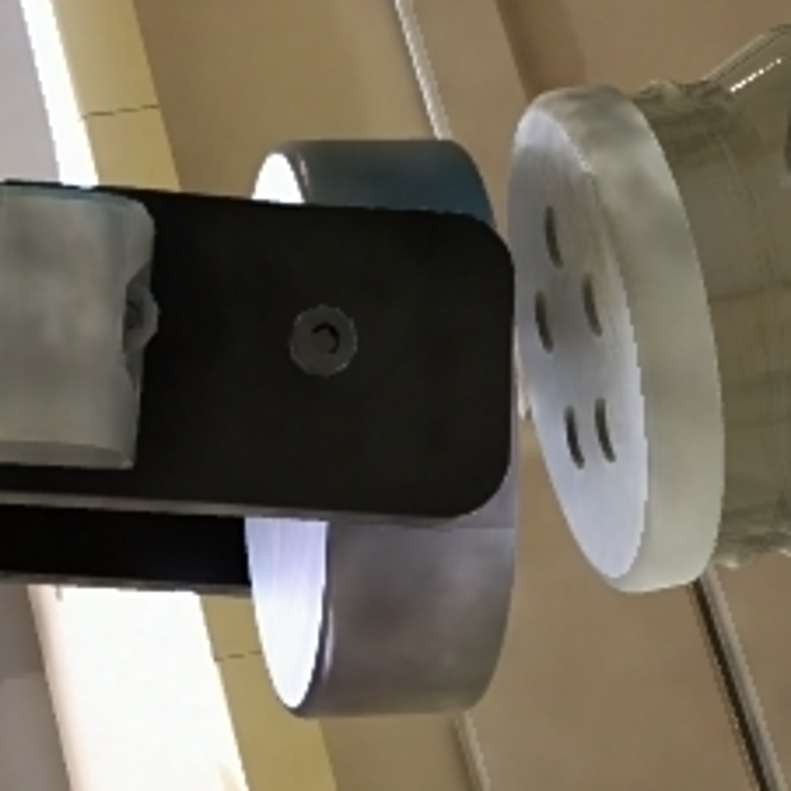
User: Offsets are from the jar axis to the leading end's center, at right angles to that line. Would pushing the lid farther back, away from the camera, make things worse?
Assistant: Yes
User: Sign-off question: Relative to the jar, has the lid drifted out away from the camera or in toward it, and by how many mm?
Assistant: Out away from the camera, 10 mm
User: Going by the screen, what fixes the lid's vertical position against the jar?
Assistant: Bring it higher
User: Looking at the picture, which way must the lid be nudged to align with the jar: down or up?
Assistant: Up
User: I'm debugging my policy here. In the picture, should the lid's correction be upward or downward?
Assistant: Upward
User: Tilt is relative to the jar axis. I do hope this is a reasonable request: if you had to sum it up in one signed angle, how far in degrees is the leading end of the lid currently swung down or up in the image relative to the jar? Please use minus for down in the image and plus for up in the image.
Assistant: -8.5°
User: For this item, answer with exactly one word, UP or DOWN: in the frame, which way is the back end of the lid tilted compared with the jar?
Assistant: UP
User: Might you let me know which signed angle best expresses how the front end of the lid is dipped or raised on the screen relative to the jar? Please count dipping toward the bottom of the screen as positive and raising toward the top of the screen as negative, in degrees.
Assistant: +8.5°
